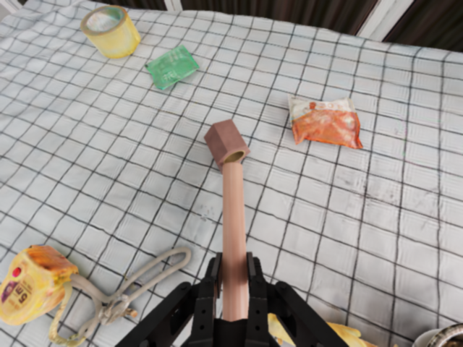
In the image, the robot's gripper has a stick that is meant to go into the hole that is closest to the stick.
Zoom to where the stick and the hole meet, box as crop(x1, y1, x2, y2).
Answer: crop(190, 140, 290, 240)
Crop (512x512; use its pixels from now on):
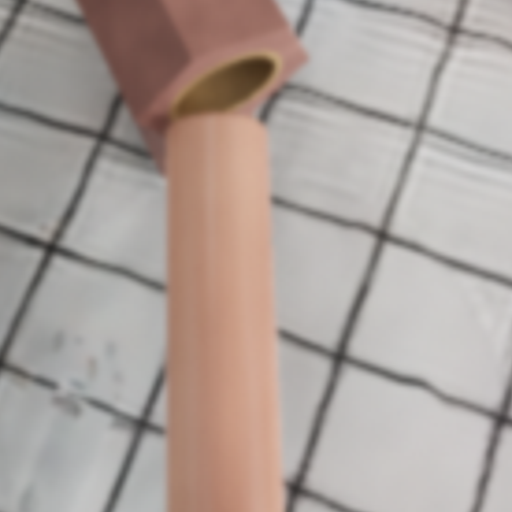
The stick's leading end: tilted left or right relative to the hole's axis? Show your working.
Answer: Leading end at (216, 130)
50 mm back along its center line: (220, 326)
If it were straight, that would be at (307, 305)
The difference has a component of 85.5 px left
At about 4.19 px/mm, that's 85.5 / 4.19 = 20.4 mm
Its tail end leans asin(20.4 / 50) = 24° that way, so its leading end points right
Answer: right
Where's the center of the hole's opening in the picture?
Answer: (226, 89)
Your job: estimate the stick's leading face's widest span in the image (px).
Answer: 101
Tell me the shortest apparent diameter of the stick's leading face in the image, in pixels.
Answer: 38
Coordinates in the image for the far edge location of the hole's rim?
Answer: (234, 107)
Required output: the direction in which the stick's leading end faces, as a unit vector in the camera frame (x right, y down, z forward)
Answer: [-0.02, -0.95, 0.32]
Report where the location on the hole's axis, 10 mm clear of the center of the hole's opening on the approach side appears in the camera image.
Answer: (243, 121)
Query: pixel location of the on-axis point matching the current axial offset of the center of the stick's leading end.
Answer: (240, 115)
